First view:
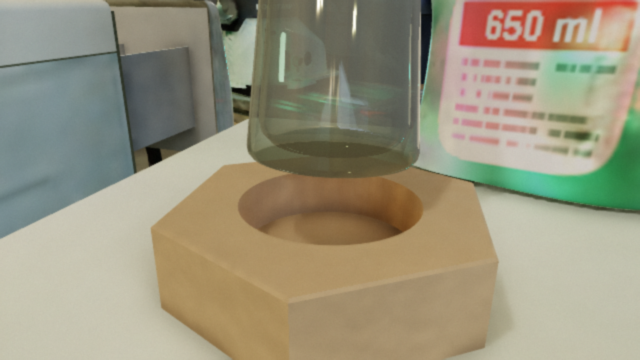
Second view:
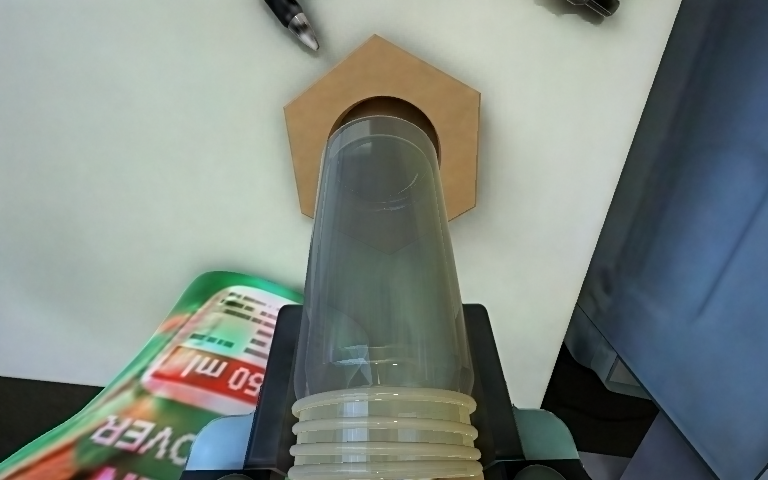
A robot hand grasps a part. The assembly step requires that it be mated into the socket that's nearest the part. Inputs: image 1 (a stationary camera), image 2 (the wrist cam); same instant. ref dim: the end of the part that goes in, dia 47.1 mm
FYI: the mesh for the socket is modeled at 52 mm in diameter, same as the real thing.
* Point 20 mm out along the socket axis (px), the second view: (378, 167)
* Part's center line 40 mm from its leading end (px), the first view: (338, 29)
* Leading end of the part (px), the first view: (332, 162)
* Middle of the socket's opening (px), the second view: (382, 158)
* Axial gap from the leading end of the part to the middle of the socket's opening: 12 mm
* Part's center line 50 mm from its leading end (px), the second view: (381, 265)
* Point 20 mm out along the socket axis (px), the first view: (331, 133)
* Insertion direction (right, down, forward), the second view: [0.08, -0.39, 0.92]
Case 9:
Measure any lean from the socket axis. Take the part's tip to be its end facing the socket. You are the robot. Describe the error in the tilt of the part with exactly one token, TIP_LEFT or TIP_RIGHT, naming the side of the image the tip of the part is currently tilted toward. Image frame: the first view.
TIP_LEFT
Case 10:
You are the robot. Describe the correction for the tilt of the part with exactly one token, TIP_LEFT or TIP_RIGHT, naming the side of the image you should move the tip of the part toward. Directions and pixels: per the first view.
TIP_RIGHT
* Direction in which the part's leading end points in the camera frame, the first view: [-0.05, 0.98, -0.20]
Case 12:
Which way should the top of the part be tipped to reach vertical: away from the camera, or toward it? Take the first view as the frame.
toward
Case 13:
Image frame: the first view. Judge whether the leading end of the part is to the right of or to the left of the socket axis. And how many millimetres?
0 mm
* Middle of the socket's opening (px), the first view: (330, 201)
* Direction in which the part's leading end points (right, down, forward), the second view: [-0.02, -0.82, 0.58]
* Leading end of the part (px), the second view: (379, 162)
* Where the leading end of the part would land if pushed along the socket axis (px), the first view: (331, 201)
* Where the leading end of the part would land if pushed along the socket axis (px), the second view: (381, 157)
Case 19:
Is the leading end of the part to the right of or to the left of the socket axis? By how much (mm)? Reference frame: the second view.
0 mm
